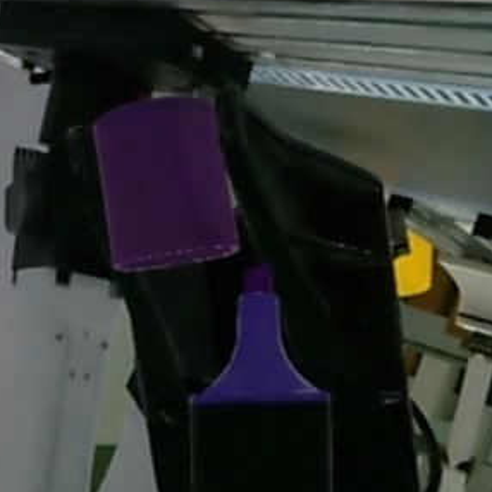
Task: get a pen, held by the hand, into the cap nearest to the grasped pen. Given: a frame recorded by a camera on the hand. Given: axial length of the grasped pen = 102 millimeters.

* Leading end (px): x=258, y=263
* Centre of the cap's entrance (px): x=176, y=258
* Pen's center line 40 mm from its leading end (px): x=261, y=466
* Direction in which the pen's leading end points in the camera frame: [-0.02, -1.00, 0.02]
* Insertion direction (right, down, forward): [-0.15, -0.99, -0.07]
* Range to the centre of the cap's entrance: 16.5 cm
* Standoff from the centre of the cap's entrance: 5.2 mm
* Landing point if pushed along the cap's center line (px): x=254, y=237
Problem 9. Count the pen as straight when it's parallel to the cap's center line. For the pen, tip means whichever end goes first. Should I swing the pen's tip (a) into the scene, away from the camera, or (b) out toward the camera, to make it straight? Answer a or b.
b
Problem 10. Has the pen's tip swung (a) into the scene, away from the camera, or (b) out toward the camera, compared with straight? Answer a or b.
a
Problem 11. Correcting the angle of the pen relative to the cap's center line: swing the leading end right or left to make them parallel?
Left
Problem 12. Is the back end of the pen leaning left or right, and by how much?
Left, 7°
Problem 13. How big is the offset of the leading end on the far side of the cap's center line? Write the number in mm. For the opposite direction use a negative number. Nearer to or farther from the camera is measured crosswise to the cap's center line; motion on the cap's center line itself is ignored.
-11.7
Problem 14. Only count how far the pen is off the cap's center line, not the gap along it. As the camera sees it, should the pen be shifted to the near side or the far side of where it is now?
the far side
